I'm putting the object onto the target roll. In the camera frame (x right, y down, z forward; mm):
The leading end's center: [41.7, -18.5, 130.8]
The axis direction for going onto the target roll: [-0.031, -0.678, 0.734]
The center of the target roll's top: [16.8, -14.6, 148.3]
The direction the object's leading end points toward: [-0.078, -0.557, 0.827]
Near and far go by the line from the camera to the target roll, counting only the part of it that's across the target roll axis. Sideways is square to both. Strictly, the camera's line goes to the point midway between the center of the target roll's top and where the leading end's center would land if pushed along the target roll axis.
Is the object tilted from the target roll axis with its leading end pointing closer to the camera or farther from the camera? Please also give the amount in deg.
7° farther
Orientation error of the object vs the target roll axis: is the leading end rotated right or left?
left
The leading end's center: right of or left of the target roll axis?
right
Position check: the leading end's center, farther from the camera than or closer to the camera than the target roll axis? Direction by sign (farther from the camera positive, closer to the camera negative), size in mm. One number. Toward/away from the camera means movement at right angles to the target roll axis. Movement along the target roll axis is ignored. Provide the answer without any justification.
-4.7
